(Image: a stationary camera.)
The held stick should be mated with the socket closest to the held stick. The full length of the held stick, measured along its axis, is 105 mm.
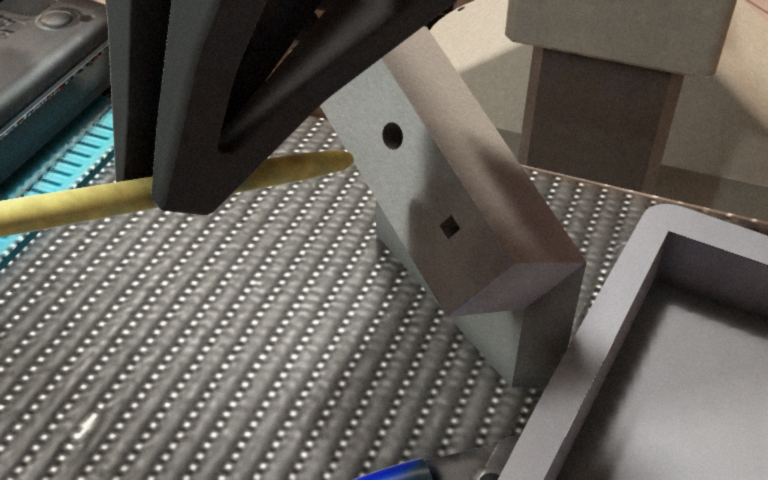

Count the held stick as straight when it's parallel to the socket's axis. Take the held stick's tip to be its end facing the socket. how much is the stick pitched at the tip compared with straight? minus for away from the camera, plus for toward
+4°

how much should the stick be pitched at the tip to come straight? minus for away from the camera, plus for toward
-4°

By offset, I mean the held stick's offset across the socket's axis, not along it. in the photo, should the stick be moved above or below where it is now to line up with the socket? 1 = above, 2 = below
1

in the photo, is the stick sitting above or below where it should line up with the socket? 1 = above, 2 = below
2

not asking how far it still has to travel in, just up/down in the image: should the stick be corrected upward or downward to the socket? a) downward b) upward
b

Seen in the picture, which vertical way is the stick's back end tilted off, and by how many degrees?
Down, 12°

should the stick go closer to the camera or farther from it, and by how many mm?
farther from the camera, 5.6 mm

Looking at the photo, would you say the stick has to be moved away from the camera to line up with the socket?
Yes
